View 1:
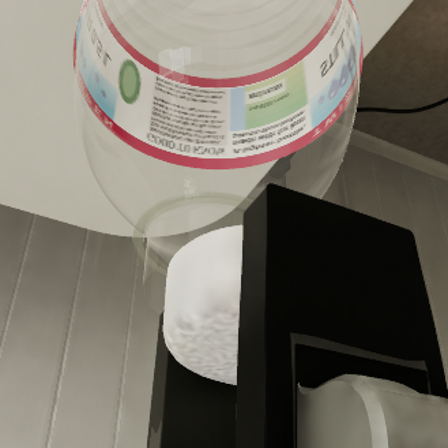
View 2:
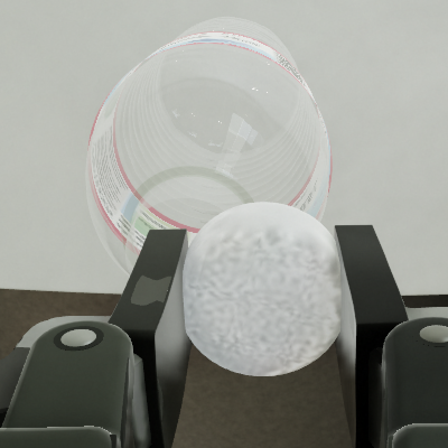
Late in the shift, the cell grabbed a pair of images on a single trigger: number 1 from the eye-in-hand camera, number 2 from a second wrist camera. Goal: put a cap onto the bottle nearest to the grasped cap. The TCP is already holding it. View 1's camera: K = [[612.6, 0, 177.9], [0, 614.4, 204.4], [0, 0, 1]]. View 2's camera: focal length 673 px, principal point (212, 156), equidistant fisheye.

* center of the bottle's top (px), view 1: (208, 295)
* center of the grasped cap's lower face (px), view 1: (262, 278)
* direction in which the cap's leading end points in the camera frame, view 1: [0.09, -0.79, 0.61]
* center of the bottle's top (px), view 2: (186, 256)
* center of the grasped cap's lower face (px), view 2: (263, 278)
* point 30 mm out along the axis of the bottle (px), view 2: (165, 343)
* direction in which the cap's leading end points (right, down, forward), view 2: [0.08, -0.24, 0.97]
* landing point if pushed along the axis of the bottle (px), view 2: (263, 269)
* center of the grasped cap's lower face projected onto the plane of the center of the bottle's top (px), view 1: (262, 258)
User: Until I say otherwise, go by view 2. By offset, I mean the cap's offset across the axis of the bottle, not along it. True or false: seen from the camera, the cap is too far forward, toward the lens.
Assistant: False
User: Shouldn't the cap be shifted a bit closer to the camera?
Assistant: Yes
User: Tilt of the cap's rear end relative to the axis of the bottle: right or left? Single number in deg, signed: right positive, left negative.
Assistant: -1.3
